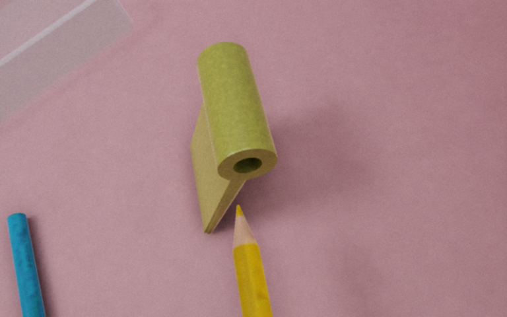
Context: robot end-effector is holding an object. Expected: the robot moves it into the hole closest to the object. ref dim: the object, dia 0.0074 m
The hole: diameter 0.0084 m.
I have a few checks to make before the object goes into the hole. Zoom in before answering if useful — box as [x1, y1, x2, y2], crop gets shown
[150, 90, 370, 310]
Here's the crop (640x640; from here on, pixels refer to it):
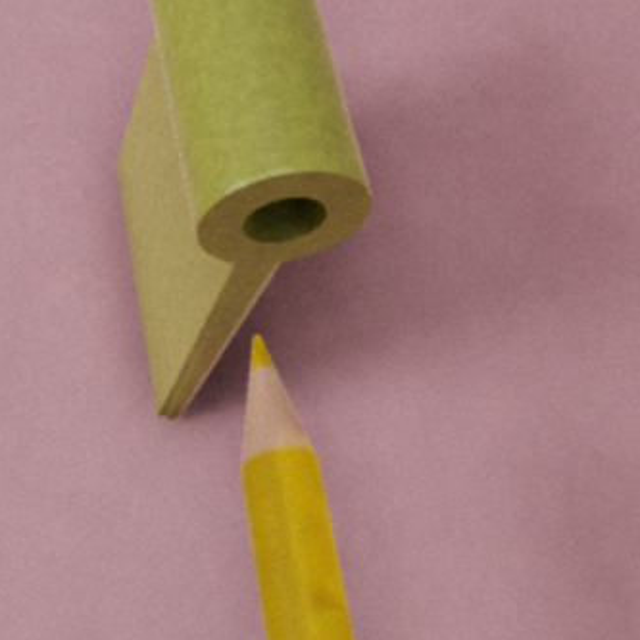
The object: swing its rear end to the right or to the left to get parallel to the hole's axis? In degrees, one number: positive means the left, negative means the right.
-2
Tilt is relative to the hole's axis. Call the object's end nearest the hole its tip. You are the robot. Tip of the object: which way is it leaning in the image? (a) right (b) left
a
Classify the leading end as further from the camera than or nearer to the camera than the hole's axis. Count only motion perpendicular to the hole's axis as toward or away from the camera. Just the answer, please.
further
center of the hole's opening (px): (284, 220)
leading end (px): (256, 336)
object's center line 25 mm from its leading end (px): (302, 593)
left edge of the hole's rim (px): (241, 230)
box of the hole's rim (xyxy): [242, 197, 326, 242]
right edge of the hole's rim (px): (327, 211)
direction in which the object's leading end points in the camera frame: [-0.18, -0.82, 0.54]
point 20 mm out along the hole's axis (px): (330, 413)
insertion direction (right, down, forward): [-0.21, -0.84, 0.49]
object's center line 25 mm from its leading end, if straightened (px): (311, 595)
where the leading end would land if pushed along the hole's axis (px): (240, 259)
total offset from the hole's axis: 8 mm
